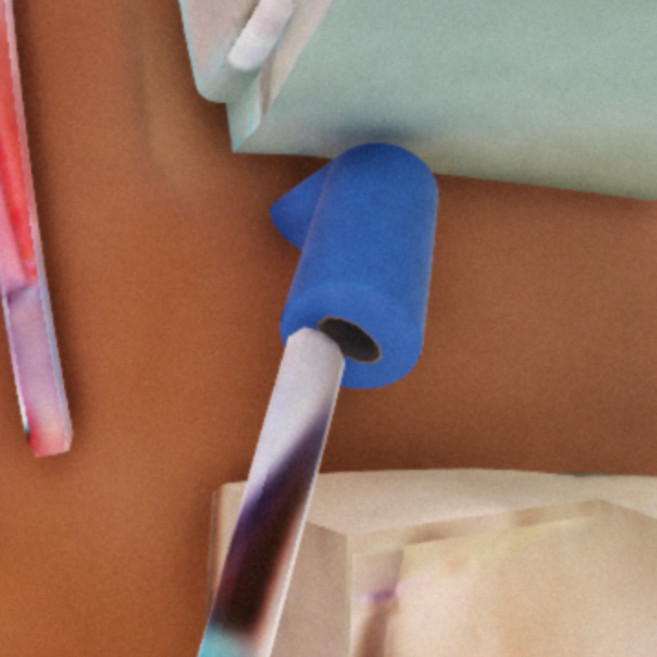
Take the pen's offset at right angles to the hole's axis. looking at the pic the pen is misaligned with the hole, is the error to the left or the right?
to the left

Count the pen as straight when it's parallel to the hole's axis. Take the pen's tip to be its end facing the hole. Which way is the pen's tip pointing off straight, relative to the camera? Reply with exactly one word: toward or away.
toward

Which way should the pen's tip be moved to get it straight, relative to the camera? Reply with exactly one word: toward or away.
away
